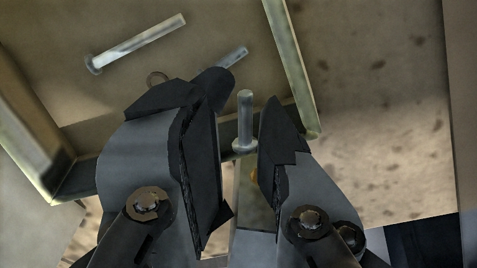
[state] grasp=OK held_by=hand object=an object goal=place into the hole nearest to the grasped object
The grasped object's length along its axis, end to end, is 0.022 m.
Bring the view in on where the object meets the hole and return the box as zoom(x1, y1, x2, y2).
zoom(160, 70, 300, 210)
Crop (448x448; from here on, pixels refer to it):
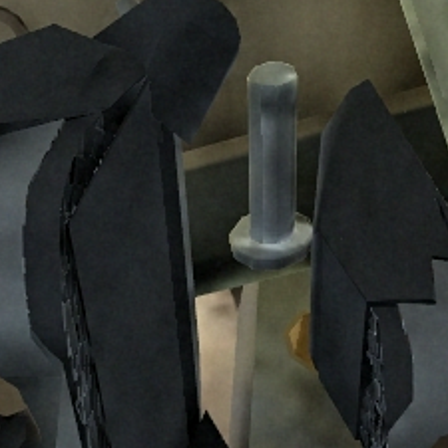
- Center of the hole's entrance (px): (341, 340)
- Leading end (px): (272, 244)
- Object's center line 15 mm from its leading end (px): (272, 136)
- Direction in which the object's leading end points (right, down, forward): [0.01, 0.78, 0.63]
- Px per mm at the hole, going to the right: 8.6
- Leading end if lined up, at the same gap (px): (359, 268)
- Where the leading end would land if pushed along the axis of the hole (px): (258, 317)
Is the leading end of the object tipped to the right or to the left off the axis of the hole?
Right
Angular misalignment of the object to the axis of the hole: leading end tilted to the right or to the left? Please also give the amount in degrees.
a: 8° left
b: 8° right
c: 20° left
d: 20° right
b
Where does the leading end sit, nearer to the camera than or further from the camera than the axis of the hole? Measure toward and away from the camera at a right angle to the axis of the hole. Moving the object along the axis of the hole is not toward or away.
Further
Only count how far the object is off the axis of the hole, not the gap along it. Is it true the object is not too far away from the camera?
No
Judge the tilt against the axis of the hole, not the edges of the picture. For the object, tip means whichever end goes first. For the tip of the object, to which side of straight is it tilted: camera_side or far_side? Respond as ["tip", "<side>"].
["tip", "far_side"]
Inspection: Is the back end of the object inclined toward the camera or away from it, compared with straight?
The back end is inclined 7° toward the camera.
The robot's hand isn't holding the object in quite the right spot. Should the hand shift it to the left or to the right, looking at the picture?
It should shift it to the right.
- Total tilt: 10°
